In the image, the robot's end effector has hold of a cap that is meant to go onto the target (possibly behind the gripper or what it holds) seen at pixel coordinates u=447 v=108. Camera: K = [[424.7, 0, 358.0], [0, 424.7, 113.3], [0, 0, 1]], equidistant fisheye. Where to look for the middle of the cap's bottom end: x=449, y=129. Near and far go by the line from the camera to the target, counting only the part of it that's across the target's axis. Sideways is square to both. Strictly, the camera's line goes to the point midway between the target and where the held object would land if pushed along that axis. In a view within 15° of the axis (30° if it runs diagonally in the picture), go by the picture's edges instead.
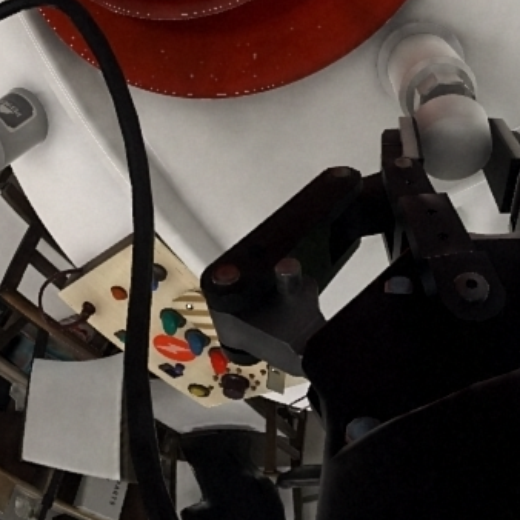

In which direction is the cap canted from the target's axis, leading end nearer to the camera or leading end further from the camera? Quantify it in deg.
nearer, 6°

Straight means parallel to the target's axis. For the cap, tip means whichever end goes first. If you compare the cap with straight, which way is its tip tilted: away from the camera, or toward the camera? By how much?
Toward the camera, 6 degrees

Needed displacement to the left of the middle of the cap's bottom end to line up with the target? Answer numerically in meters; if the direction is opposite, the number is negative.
-0.0036

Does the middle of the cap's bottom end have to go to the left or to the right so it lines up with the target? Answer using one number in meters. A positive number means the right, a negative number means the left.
0.0036

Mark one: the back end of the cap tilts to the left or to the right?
left

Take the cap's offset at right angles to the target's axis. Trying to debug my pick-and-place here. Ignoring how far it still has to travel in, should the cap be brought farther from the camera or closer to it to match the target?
Closer
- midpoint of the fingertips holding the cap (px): x=447, y=139
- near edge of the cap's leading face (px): x=431, y=99
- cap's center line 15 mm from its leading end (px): x=454, y=152
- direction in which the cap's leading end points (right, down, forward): [0.04, -0.53, 0.85]
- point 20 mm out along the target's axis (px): x=458, y=127
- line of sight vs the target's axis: 26°
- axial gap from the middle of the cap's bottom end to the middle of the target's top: 0.0135 m
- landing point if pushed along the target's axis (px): x=442, y=116
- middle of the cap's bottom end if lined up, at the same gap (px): x=454, y=120
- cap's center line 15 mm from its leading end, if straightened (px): x=458, y=146
